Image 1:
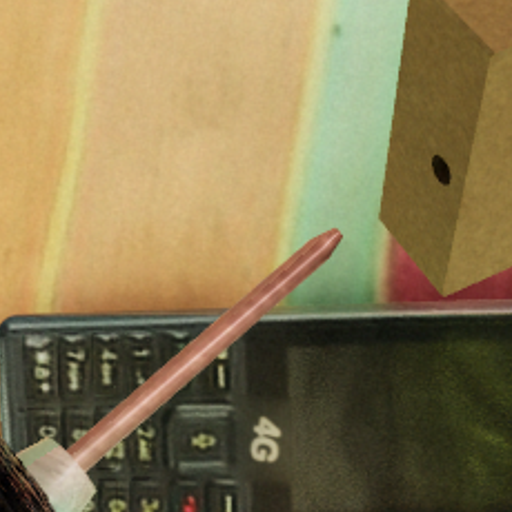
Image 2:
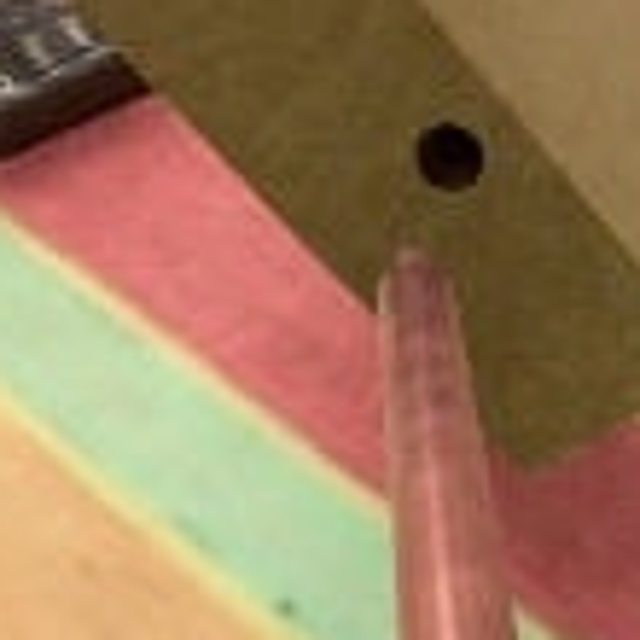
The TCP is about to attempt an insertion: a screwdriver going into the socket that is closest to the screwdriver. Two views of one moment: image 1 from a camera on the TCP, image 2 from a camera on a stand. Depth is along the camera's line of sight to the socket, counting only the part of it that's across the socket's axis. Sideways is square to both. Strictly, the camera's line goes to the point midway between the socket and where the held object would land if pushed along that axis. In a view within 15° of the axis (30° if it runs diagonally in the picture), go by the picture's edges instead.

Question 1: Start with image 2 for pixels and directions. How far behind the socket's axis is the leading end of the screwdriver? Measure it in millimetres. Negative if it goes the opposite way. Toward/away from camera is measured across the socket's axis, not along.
-3

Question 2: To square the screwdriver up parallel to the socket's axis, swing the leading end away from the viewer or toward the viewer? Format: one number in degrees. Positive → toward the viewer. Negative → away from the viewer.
10

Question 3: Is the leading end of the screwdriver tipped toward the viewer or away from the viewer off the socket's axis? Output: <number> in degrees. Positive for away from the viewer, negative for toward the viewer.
10

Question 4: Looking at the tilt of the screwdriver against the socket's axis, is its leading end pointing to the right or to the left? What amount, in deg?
13 degrees left

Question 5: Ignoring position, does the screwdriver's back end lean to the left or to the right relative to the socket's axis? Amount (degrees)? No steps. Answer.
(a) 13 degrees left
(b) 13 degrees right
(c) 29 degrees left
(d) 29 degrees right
b
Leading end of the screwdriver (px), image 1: [337, 232]
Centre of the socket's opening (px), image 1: [441, 170]
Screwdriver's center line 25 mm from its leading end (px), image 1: [213, 341]
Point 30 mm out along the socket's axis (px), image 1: [268, 242]
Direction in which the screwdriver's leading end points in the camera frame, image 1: [0.72, -0.63, 0.28]
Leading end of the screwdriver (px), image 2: [412, 263]
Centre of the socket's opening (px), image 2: [449, 158]
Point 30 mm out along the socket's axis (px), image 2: [320, 396]
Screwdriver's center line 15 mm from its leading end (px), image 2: [430, 408]
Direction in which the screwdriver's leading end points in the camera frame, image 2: [-0.13, -0.52, 0.84]
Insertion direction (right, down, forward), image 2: [0.16, -0.56, 0.81]
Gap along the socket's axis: 20 mm
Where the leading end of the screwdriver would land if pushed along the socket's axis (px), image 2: [483, 124]
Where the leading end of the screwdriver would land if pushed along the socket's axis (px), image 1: [454, 183]
